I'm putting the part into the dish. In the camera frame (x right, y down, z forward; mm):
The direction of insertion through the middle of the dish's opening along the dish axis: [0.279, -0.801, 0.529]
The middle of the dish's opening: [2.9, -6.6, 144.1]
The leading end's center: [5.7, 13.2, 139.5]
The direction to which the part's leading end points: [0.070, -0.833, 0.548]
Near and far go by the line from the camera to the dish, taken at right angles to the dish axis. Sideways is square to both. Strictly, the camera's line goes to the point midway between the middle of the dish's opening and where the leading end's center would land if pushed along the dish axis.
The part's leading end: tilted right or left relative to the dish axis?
left
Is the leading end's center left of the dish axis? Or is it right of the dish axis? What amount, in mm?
right, 8.9 mm
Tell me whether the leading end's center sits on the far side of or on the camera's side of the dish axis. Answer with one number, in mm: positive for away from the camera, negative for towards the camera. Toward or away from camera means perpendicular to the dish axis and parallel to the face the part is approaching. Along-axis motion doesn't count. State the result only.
5.9
